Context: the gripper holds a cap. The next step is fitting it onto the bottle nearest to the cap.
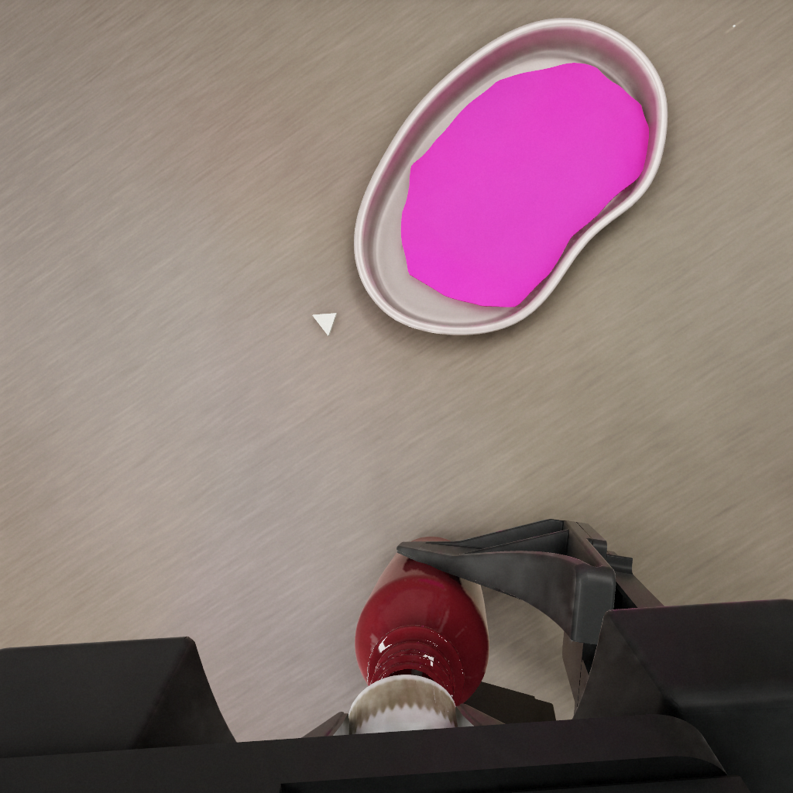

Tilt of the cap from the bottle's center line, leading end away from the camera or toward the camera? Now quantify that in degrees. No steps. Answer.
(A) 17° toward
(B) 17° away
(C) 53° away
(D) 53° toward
A
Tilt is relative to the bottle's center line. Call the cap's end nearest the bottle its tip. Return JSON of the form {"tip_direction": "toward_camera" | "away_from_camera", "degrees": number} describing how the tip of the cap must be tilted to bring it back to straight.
{"tip_direction": "away_from_camera", "degrees": 17}
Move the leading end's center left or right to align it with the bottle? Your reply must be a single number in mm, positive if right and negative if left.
1
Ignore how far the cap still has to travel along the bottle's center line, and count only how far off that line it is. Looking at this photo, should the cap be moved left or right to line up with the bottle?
It should be moved right.
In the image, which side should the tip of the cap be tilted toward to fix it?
Right
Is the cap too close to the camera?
Yes.
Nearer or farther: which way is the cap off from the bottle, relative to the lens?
Nearer
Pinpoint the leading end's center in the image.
(402, 719)
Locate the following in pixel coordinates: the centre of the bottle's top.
(409, 705)
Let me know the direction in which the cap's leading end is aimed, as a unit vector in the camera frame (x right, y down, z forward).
[-0.06, -0.25, 0.97]
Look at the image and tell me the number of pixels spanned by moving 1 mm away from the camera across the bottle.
3.4
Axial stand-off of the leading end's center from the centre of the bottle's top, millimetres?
17 mm
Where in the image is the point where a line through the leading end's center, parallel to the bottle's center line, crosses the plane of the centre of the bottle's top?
(408, 690)
